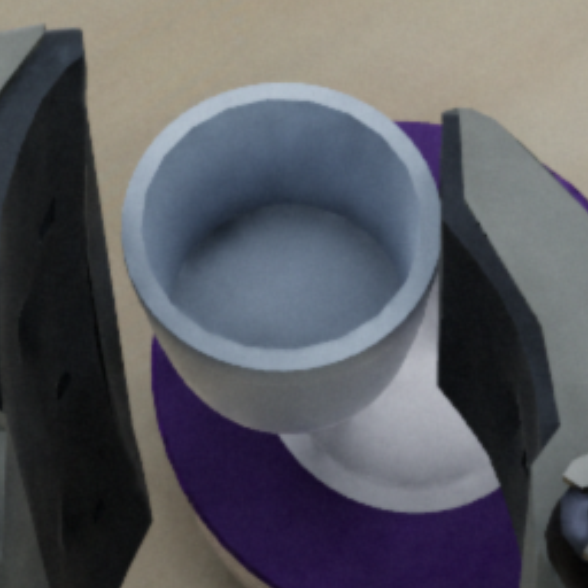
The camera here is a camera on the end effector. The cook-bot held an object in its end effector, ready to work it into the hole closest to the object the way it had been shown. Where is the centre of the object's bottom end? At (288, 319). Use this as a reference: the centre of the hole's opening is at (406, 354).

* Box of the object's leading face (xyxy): [168, 212, 409, 438]
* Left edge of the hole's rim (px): (279, 357)
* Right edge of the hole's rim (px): (534, 352)
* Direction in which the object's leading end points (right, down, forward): [0.09, 0.59, 0.80]
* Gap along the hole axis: 15.5 mm
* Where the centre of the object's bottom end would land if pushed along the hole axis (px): (291, 358)
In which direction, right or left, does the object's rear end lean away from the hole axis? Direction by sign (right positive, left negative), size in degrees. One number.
0
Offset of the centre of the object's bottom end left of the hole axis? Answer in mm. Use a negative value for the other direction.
12.9
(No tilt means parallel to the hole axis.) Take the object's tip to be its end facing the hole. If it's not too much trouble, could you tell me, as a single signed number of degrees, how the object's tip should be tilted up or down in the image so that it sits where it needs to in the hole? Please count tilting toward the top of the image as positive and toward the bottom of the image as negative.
+7°
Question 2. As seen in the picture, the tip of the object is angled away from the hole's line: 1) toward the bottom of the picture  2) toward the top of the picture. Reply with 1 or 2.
1
